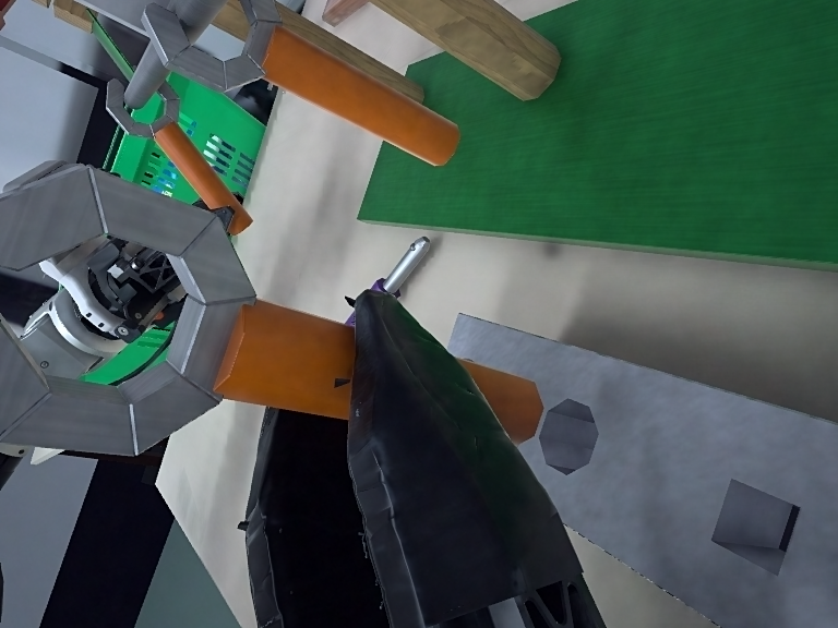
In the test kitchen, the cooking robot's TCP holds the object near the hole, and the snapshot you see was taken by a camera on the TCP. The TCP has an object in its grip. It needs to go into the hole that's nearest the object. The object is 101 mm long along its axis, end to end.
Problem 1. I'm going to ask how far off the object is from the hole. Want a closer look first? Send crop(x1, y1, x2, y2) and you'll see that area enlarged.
crop(400, 310, 670, 580)
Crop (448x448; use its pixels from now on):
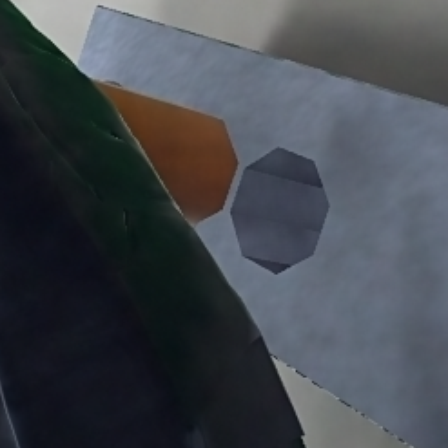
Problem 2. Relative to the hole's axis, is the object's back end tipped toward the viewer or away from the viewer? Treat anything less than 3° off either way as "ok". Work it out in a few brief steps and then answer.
If it were straight, the object would be seen about 47° from end-on
It's seen about 39° from end-on
Its back end leans 47 - 39 = 8° toward the viewer, so its leading end points away from the viewer
Final answer: toward
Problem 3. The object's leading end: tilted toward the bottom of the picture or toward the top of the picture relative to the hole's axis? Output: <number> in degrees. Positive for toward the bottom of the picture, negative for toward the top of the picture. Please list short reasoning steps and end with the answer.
Leading end at [189, 167]
10 mm back along its center line: [139, 155]
If it were straight, that would be at [132, 153]
The difference has a component of 0.9 px toward the bottom of the picture
At about 7.93 px/mm, that's 0.9 / 7.93 = 0.1 mm
Its back end leans asin(0.1 / 10) = 1° that way, so its leading end points toward the top of the picture
Final answer: -1
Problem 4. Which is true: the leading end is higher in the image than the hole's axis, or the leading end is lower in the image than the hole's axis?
higher
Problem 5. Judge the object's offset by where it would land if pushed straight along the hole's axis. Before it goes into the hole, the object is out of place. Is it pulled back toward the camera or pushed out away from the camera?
Pulled back
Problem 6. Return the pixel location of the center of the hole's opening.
[277, 209]
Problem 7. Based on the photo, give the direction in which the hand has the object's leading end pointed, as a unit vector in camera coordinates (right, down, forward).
[0.73, 0.25, 0.64]
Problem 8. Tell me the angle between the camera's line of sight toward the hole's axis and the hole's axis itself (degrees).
42°
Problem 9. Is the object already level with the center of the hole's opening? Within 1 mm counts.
no
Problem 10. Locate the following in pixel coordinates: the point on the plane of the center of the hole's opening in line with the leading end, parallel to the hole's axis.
[312, 198]
